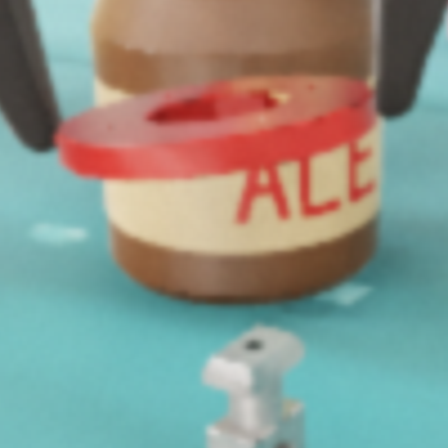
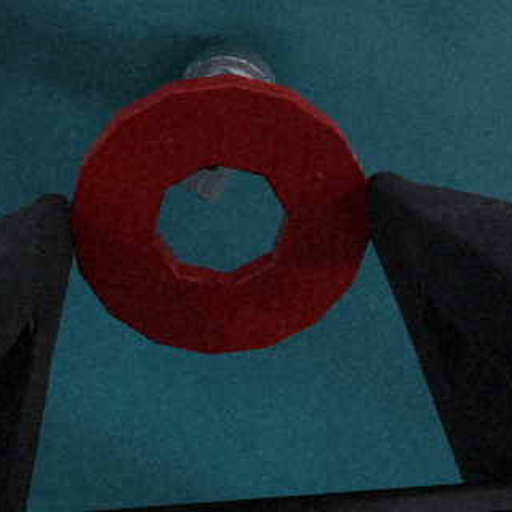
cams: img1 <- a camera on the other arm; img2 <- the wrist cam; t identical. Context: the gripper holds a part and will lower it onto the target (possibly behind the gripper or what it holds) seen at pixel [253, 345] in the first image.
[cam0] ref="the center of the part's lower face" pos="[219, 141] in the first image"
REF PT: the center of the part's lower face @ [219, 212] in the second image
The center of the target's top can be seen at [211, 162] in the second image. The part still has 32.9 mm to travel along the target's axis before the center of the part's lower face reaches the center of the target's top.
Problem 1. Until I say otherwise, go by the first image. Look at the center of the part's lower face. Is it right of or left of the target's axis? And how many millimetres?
4 mm left
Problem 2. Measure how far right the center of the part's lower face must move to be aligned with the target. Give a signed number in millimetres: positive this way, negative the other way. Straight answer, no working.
4
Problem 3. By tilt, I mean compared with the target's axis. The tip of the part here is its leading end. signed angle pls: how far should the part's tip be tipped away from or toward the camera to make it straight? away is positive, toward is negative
+7°
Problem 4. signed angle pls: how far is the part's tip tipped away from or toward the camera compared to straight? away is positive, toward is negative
-7°
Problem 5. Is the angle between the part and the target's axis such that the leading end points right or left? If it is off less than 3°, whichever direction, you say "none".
Right
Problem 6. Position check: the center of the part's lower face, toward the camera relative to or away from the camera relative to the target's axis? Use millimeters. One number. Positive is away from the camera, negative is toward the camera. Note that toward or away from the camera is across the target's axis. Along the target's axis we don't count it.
-2
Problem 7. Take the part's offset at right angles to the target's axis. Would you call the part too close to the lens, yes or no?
Yes
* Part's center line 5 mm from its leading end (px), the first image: [214, 105]
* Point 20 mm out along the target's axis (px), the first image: [249, 222]
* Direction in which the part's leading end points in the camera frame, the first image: [0.12, 0.91, 0.39]
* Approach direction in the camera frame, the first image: [0.02, 0.86, 0.50]
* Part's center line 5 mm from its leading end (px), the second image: [220, 228]
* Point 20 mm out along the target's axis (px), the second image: [202, 199]
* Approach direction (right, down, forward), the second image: [0.08, -0.30, 0.95]
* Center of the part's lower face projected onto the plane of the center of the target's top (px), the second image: [231, 149]
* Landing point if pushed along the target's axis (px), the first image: [228, 352]
